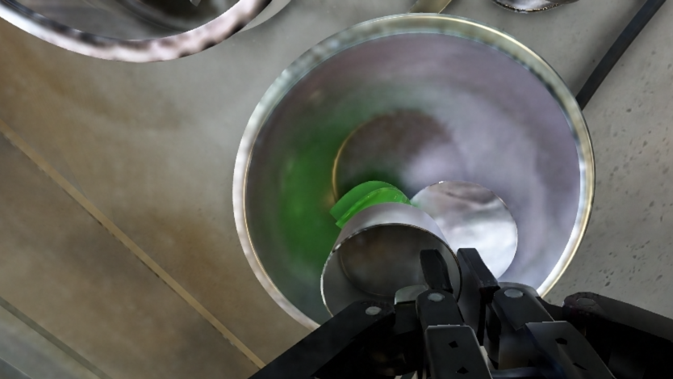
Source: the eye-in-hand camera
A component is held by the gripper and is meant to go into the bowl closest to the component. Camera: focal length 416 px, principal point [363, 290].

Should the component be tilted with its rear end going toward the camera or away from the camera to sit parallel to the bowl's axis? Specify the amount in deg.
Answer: away, 1°
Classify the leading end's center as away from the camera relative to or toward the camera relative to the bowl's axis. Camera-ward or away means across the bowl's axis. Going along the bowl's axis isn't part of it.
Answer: toward
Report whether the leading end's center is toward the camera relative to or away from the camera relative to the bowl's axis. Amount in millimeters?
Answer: toward, 13 mm
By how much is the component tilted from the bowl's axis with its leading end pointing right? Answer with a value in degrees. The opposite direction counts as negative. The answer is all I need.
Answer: -1
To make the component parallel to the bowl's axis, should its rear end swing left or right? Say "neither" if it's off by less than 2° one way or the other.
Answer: neither
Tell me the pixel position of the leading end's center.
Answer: [389, 252]
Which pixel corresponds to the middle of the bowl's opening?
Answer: [410, 223]
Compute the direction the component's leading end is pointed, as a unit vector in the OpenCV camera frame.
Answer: [0.01, -0.52, 0.85]
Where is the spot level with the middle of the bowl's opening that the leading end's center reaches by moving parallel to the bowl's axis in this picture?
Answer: [386, 205]
